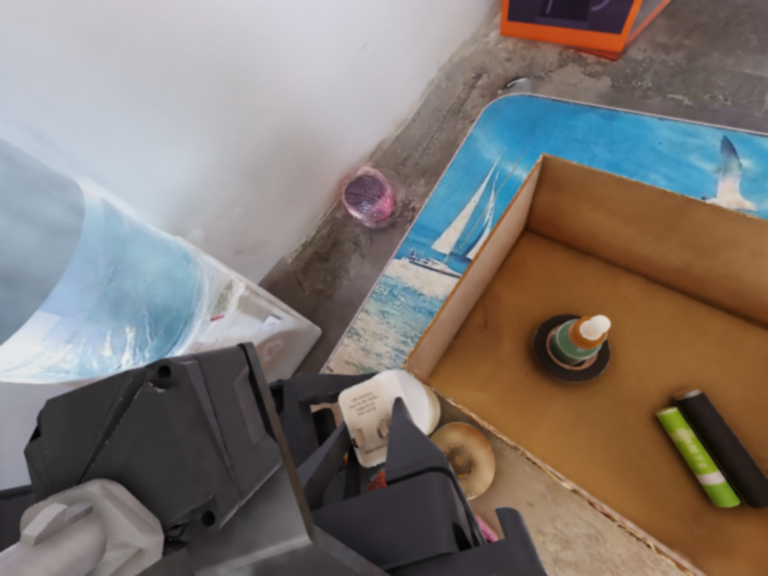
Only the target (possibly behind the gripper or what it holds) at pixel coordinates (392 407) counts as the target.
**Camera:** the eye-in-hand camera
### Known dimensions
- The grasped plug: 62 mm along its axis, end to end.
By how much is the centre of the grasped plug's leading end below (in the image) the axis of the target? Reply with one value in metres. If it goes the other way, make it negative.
0.000
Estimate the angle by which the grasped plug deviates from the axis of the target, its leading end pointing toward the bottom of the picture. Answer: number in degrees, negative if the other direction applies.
-10
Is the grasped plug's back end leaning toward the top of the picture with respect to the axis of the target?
no
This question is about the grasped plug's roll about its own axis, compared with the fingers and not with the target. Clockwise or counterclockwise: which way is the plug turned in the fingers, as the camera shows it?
counterclockwise
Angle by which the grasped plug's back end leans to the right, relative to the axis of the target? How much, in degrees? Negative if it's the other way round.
+2
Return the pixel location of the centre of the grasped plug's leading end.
(388, 406)
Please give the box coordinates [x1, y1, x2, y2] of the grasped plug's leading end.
[359, 370, 418, 444]
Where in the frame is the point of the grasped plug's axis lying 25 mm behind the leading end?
(380, 413)
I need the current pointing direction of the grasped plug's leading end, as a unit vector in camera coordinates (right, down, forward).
[0.20, 0.19, 0.96]
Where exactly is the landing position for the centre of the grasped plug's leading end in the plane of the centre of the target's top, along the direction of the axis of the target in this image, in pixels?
(392, 407)
